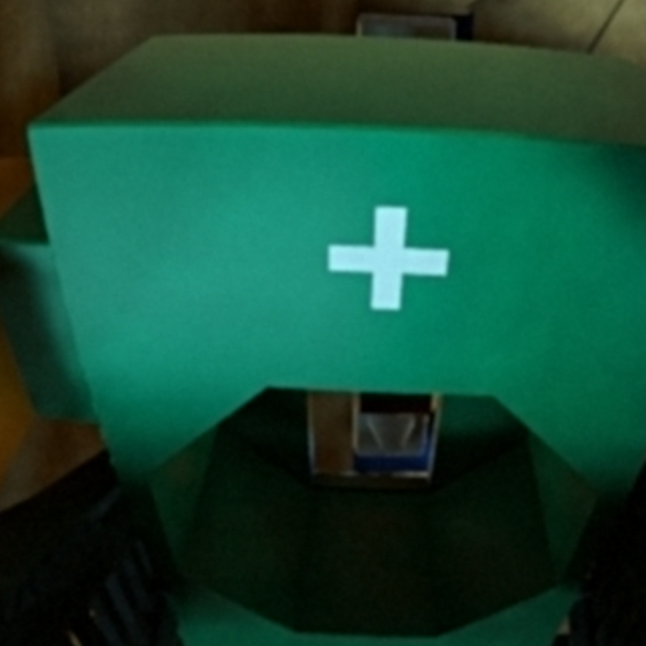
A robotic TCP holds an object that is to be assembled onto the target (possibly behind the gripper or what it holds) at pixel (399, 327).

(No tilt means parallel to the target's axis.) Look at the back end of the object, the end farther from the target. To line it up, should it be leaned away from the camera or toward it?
Toward it
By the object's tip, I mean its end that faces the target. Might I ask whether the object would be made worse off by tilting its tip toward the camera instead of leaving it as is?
Yes
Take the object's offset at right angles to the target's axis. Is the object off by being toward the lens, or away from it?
Toward the lens, 3.4 mm.
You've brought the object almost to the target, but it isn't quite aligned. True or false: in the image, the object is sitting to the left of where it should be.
True
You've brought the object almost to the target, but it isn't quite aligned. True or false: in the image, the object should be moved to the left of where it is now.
False
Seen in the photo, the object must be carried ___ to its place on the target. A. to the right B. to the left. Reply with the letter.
A
